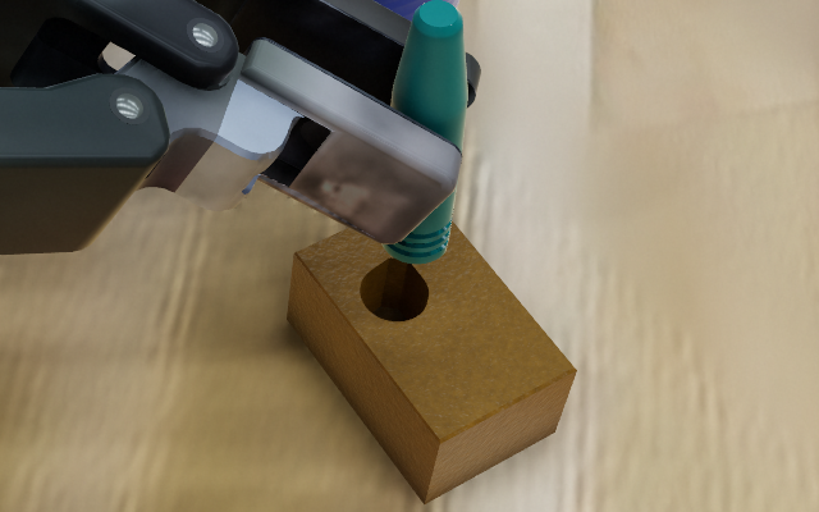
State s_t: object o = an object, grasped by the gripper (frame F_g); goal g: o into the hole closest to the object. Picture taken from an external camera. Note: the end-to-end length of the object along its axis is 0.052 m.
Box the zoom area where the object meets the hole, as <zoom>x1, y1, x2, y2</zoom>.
<zoom>170, 40, 630, 500</zoom>
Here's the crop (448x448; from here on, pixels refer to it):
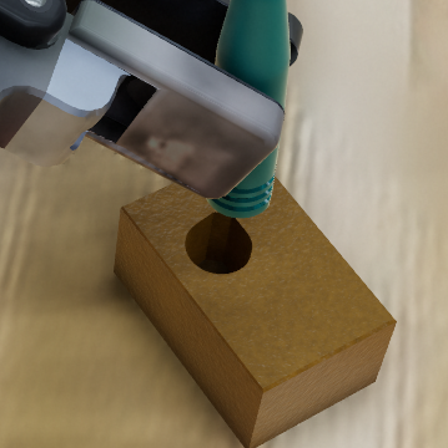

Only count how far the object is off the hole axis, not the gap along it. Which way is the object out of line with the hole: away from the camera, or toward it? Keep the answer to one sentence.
It is out of line toward the camera.

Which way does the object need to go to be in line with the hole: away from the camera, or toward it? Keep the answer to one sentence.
It needs to go away from the camera.
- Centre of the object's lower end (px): x=239, y=189
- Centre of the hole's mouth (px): x=219, y=242
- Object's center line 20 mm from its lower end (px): x=247, y=113
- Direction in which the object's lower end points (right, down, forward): [-0.06, 0.61, 0.79]
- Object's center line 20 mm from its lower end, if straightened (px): x=254, y=114
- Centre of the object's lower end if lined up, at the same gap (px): x=235, y=156
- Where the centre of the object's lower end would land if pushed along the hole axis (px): x=222, y=274
